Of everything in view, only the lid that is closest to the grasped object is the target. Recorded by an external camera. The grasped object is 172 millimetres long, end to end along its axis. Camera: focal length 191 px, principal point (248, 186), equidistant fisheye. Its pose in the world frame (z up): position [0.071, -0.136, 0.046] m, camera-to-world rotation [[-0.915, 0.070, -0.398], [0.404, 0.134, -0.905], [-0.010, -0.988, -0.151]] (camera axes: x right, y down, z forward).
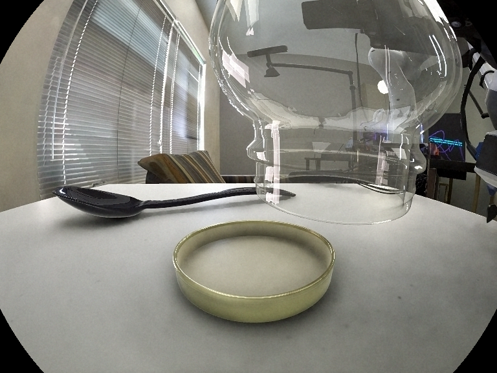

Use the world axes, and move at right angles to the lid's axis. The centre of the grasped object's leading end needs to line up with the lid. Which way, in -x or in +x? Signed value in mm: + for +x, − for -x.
24.6
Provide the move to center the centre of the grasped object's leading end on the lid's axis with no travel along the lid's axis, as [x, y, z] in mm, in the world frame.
[24.6, -17.8, 0.0]
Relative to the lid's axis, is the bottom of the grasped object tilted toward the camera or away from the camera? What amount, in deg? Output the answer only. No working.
6 degrees away
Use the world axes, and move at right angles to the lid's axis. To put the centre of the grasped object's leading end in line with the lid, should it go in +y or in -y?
-y
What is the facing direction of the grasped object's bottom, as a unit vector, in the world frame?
[-0.05, -0.10, -0.99]
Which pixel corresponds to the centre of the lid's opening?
(254, 245)
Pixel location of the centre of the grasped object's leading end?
(333, 191)
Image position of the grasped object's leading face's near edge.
(355, 227)
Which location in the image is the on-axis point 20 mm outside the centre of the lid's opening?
(253, 198)
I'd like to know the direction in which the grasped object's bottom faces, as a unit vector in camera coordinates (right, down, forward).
[0.02, 0.96, 0.26]
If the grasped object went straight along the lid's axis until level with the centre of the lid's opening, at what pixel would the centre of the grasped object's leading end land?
(327, 248)
